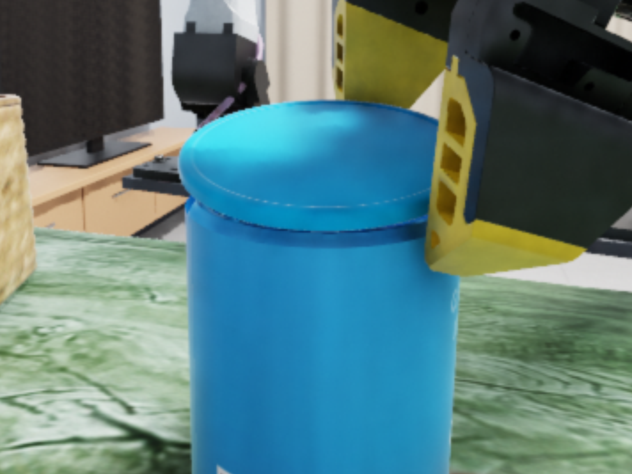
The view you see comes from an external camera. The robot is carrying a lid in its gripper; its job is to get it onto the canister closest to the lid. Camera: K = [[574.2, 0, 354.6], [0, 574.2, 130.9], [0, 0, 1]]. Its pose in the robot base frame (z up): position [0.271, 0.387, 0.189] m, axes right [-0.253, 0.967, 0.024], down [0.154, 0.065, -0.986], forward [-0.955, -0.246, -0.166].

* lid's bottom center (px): (328, 157)
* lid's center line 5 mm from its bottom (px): (328, 144)
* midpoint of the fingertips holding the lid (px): (391, 195)
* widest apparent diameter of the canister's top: 259 px
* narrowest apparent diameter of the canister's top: 70 px
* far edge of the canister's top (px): (327, 161)
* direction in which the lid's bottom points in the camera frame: [-0.02, 0.93, 0.36]
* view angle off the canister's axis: 75 degrees
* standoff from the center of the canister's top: 12 mm
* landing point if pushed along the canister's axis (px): (327, 189)
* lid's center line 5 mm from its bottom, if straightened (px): (328, 143)
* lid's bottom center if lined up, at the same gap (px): (327, 157)
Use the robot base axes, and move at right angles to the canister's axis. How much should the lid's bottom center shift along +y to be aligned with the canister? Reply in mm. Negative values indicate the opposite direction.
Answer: 0
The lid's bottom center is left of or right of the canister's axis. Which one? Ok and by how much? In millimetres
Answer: 0 mm
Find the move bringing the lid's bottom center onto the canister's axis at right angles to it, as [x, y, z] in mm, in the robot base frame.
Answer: [0.7, -0.2, 0.0]
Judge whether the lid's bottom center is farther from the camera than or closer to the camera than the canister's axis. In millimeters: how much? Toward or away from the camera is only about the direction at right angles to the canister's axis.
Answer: Hard to tell from this view: probably between 3 mm closer and 8 mm farther. A closer look or another angle would help.
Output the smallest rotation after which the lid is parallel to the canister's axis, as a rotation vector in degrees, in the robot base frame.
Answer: [2, -11, 0]
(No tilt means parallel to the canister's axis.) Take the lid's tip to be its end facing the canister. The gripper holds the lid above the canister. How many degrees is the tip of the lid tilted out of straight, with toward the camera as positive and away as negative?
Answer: -11°
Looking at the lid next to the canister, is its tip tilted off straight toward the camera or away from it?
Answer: Its tip is tilted off away from the camera.
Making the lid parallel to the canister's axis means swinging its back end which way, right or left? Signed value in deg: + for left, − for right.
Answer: -1
